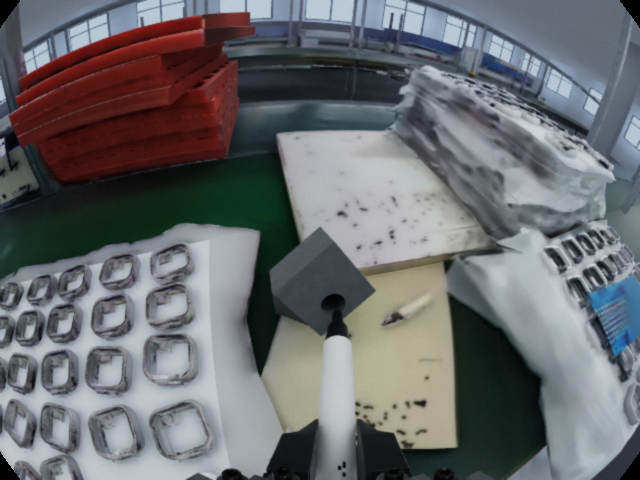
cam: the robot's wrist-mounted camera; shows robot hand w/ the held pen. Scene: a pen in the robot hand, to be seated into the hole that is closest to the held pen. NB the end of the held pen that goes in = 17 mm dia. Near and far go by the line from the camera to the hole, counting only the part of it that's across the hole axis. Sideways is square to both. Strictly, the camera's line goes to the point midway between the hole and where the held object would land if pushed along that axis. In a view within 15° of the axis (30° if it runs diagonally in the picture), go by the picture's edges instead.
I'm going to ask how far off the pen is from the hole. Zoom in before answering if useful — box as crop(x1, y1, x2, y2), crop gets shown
crop(280, 250, 420, 390)
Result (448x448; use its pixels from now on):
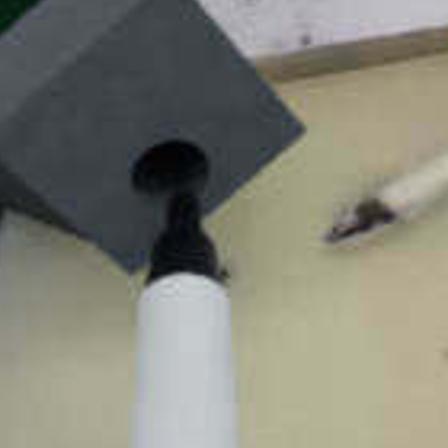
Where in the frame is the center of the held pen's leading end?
(183, 192)
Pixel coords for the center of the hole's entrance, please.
(170, 176)
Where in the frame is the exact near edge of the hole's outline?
(154, 145)
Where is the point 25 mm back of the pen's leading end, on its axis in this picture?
(183, 274)
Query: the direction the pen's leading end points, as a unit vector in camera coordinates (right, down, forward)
[0.05, -0.43, 0.90]
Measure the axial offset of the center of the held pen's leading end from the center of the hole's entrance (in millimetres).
10.9 mm
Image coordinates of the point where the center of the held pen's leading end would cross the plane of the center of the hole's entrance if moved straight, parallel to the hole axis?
(170, 168)
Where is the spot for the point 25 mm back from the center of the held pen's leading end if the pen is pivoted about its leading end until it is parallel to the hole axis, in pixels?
(219, 257)
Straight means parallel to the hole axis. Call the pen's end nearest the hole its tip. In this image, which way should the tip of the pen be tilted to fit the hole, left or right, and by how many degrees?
Left, 17.8 degrees
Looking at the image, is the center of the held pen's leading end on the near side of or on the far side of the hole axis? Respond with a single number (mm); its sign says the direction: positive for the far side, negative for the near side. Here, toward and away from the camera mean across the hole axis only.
-1.8
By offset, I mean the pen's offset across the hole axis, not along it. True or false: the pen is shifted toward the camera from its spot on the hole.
True
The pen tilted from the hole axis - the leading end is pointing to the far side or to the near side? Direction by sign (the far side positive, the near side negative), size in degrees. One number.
-1.7
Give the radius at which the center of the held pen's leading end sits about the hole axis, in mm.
1.9 mm
